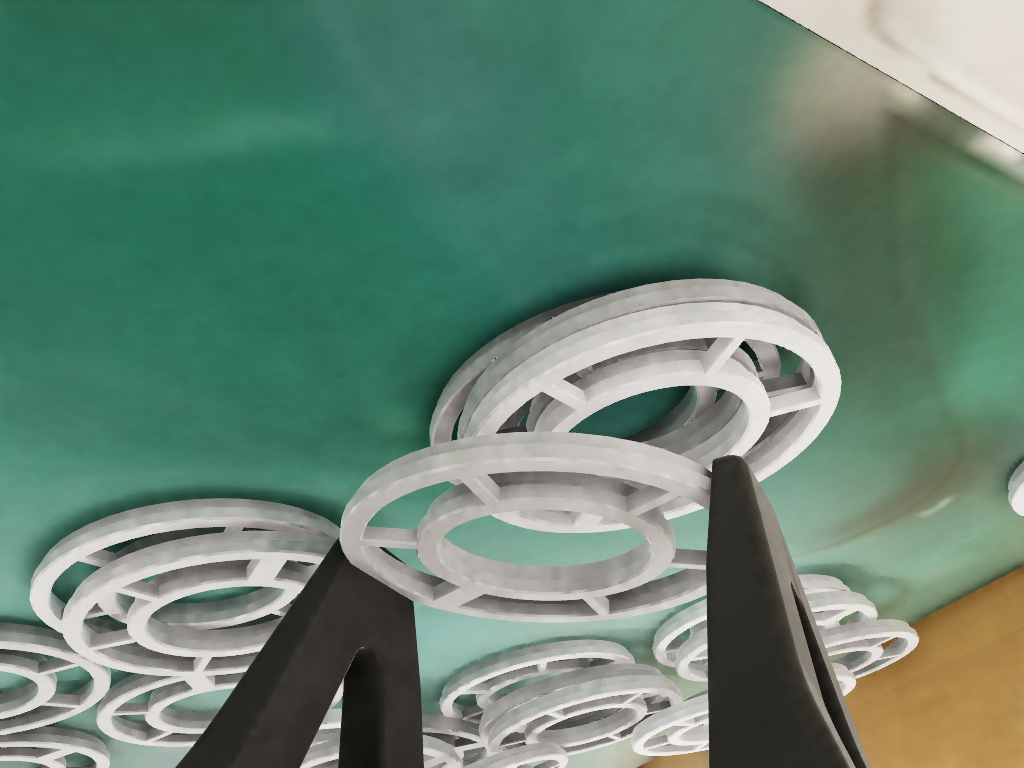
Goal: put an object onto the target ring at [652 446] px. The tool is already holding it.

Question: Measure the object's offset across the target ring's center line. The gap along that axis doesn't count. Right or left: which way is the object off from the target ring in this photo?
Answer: It's off to the left.
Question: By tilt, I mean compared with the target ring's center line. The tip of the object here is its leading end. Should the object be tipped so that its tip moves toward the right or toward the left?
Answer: Its tip should move toward the left.
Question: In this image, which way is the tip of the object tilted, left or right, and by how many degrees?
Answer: Right, 13.0 degrees
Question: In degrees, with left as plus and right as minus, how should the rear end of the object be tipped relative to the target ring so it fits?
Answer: -13.0°
